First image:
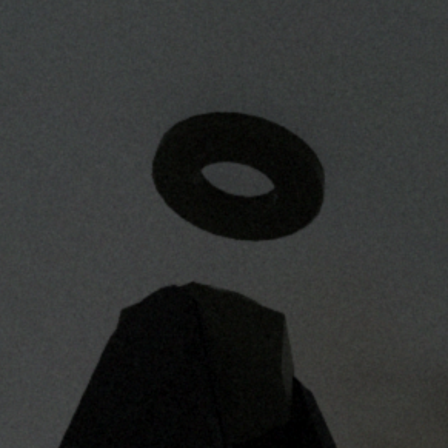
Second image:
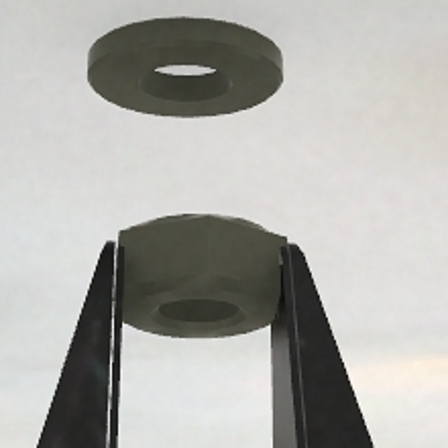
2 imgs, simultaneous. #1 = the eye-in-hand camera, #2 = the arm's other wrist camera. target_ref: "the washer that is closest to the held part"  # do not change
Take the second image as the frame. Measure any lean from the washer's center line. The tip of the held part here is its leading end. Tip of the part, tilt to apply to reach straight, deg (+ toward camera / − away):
5°
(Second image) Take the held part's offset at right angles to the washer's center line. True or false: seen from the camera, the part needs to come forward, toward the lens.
True
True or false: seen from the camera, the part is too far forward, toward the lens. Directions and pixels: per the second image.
False
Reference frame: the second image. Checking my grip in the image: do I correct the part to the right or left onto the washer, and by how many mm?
Left, 1 mm
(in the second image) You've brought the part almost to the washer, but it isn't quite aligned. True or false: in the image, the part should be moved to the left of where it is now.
True
